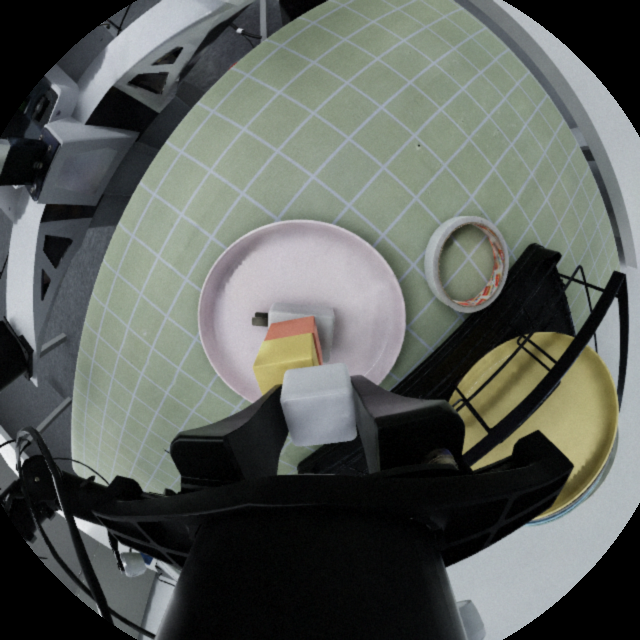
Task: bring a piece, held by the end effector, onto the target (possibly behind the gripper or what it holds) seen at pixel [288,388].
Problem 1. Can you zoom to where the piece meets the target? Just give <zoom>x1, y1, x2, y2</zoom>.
<zoom>190, 300, 390, 500</zoom>
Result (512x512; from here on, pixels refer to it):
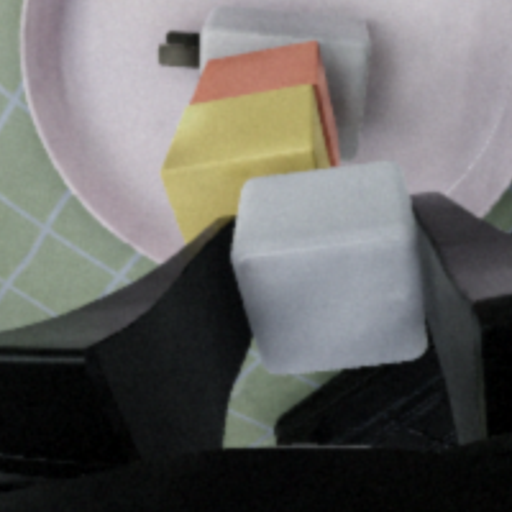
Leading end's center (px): (331, 230)
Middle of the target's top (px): (252, 226)
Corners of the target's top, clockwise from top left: (156, 172), (313, 146), (342, 272), (201, 292)
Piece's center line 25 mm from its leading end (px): (334, 309)
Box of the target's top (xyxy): [156, 146, 342, 292]
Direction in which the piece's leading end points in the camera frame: [-0.03, -0.36, 0.93]
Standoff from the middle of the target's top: 2.1 mm
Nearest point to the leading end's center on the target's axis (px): (251, 231)
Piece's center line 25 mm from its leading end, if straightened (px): (335, 307)
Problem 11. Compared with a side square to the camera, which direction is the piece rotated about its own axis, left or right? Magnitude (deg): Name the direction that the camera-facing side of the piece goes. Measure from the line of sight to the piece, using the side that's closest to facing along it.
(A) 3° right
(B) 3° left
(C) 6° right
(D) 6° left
D
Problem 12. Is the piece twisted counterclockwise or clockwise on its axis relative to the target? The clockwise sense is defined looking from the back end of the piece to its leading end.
Clockwise
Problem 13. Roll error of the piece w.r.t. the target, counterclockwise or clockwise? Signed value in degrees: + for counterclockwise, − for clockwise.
-3
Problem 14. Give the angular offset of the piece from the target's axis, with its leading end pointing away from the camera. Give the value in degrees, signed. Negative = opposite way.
-1
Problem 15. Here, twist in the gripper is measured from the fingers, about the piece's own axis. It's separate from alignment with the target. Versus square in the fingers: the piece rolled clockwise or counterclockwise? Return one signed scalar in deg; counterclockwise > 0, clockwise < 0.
-1
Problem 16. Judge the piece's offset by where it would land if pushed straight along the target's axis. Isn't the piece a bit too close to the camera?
Yes
